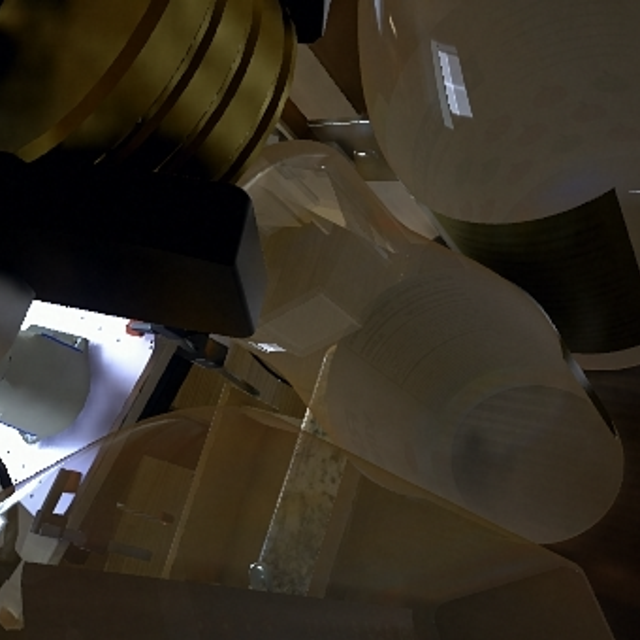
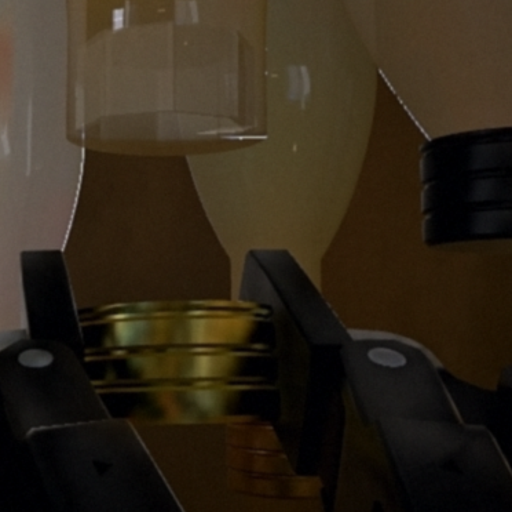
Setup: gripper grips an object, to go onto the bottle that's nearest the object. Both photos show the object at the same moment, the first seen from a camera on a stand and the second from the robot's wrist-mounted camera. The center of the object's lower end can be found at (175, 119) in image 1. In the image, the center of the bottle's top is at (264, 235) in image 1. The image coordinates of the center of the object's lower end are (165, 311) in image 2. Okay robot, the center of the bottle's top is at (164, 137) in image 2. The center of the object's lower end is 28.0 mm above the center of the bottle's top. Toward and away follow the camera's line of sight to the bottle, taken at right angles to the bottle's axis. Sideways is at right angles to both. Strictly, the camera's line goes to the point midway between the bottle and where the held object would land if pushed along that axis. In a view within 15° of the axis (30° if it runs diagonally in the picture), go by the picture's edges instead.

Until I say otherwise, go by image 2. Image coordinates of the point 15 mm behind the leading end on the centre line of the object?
(170, 405)
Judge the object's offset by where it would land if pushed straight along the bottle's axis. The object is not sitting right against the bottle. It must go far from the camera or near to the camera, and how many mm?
Near to the camera, by 4.9 mm.
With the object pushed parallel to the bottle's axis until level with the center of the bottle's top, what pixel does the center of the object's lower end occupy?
(165, 143)
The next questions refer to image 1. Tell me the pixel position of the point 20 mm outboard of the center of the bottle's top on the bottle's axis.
(183, 167)
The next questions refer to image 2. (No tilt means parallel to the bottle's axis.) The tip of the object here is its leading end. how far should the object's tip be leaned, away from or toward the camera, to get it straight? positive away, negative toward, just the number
-4°
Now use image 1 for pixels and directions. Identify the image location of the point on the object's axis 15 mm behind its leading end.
(78, 32)
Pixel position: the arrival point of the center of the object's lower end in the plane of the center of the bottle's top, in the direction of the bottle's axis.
(292, 226)
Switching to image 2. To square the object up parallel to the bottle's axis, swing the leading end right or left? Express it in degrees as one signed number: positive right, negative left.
4
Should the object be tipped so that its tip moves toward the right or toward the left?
Its tip should move toward the right.
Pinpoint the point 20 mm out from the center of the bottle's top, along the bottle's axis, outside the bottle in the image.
(164, 260)
